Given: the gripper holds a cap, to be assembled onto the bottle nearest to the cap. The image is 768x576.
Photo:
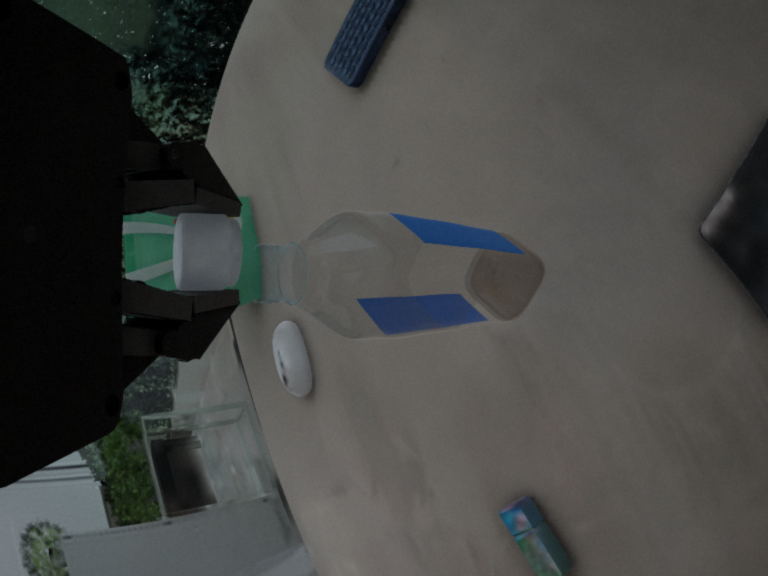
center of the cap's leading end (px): (232, 252)
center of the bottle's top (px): (259, 273)
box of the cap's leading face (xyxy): [224, 218, 242, 286]
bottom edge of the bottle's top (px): (258, 304)
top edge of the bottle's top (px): (259, 243)
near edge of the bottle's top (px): (270, 274)
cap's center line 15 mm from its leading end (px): (199, 251)
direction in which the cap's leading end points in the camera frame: [0.78, -0.02, 0.63]
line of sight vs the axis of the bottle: 69°
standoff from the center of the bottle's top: 1.20 cm
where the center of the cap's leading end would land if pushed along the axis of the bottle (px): (258, 253)
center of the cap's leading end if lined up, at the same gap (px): (233, 273)
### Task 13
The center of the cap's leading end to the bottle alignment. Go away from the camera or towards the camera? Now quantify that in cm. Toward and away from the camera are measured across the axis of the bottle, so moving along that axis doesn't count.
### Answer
0.14 cm towards
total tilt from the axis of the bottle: 1°
